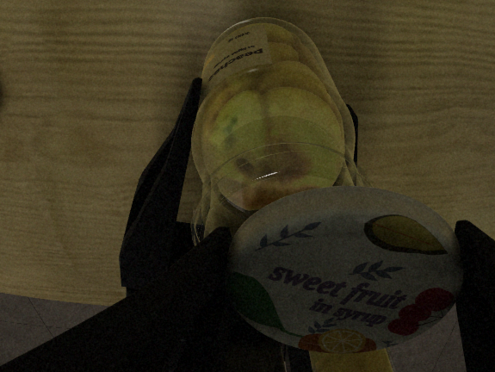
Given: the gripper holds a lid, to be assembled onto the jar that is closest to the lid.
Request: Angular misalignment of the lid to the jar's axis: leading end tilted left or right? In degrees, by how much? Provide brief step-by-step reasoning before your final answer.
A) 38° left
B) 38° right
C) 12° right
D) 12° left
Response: Leading end at [344, 272]
10 mm back along its center line: [344, 303]
If it were straight, that would be at [353, 303]
The difference has a component of 8.5 px left
At about 4.19 px/mm, that's 8.5 / 4.19 = 2.0 mm
Its tail end leans asin(2.0 / 10) = 12° that way, so its leading end points right
Final answer: C
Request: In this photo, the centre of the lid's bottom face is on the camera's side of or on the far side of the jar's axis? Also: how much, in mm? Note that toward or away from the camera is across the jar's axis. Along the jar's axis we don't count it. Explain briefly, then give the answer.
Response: Leading end at [344, 272], jar at [290, 245]
Gap along the axis ≈ 15.0 mm
Pushed straight on, it lands at [332, 232]
Its miss has a component of 3.0 px towards the camera
Scale that way ≈ 2.4 px/mm
Offset = 3.0 / 2.4 = 1.2 mm
Final answer: camera's side, 1.2 mm
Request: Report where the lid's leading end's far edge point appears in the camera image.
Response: [353, 332]
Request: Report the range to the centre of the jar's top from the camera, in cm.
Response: 12.7 cm
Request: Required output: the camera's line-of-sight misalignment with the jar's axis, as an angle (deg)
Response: 47°
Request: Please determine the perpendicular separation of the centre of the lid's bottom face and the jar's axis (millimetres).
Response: 12.4 mm
